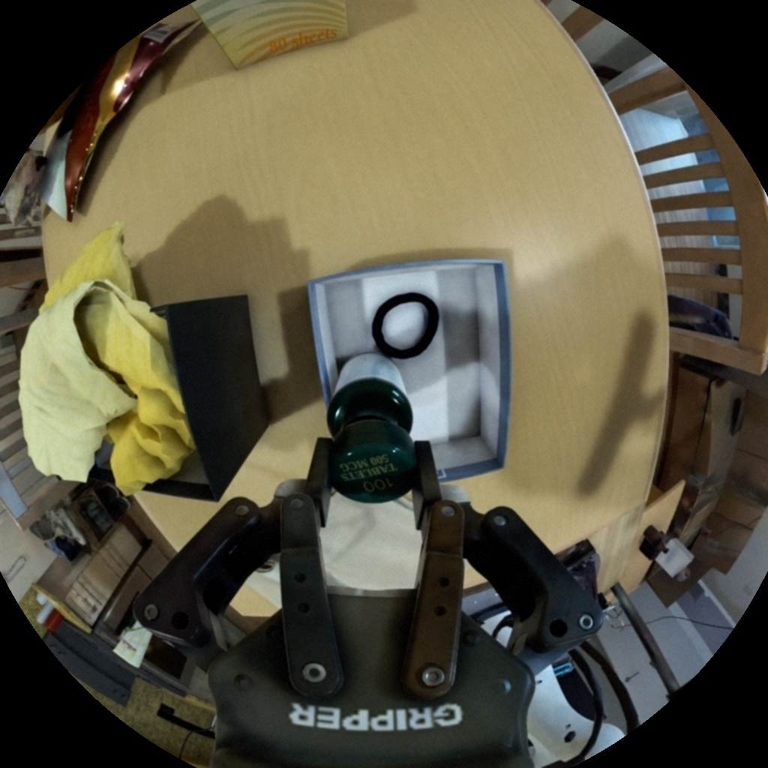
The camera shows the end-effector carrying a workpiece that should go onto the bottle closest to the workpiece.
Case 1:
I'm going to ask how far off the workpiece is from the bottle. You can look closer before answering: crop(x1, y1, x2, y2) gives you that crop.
crop(310, 360, 440, 490)
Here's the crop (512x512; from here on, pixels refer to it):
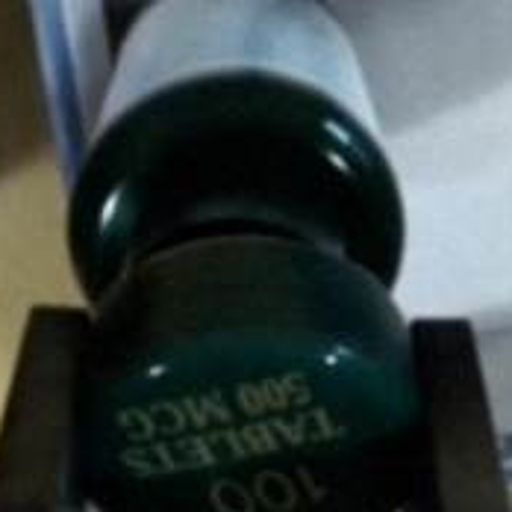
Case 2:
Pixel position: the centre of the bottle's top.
x=234, y=328
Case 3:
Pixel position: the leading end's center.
x=248, y=359
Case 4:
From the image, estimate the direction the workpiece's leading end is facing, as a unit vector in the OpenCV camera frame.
[-0.03, -0.53, 0.85]
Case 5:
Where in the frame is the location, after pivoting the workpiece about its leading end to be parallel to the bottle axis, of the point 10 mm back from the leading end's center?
x=248, y=404
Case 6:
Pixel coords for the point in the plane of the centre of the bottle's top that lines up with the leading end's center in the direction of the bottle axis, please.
x=248, y=326
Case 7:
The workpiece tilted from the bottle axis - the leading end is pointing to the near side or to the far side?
Near side
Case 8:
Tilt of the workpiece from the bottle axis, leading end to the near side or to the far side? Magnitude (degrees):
14° to the near side
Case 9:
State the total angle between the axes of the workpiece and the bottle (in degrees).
14
